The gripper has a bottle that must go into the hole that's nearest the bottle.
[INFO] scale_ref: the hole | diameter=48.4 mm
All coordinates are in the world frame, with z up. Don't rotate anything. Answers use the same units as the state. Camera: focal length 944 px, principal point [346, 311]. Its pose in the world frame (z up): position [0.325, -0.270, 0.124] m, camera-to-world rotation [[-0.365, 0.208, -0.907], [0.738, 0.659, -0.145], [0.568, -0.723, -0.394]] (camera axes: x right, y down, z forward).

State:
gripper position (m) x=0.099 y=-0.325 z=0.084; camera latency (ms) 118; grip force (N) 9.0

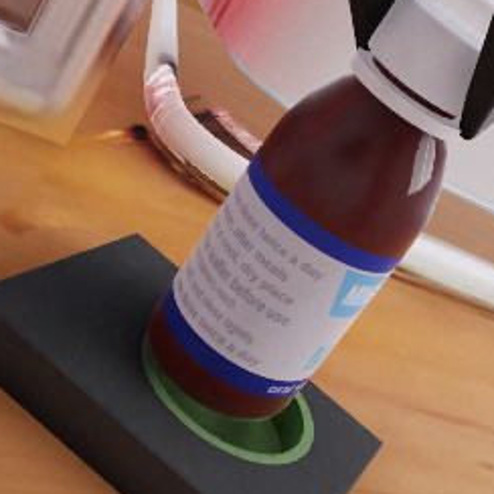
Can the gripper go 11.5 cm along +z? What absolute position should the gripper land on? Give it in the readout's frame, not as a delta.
x=0.099 y=-0.325 z=0.199
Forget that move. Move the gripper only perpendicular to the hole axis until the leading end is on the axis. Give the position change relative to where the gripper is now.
x=0.000 y=0.007 z=0.000
